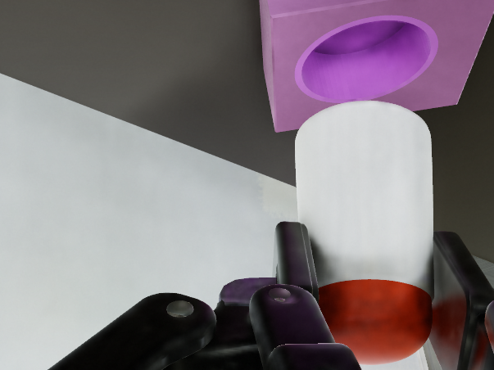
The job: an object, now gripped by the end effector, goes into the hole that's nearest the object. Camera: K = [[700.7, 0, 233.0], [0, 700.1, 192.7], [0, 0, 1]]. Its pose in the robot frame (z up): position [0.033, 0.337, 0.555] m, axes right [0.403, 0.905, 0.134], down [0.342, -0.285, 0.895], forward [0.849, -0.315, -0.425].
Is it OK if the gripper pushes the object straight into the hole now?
No. Swing the object's rear end 9° to the right and 7° further from the camera, pivoting on its leading end. Move the object 5.7 mm to the right. Then slide it straight in.

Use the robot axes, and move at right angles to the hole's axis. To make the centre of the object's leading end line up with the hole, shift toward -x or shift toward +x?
+x

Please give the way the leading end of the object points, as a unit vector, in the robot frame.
[0.13, 0.15, -0.98]

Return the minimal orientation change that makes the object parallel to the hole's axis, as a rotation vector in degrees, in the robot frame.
[-9, 8, 0]
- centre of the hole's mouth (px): [365, 63]
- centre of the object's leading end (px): [361, 136]
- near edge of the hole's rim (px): [356, 25]
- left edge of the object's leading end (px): [297, 144]
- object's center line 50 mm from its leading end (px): [368, 322]
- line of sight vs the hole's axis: 57°
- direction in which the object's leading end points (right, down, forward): [0.06, -0.87, 0.48]
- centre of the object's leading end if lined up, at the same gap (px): [383, 131]
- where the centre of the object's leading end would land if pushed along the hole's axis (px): [344, 68]
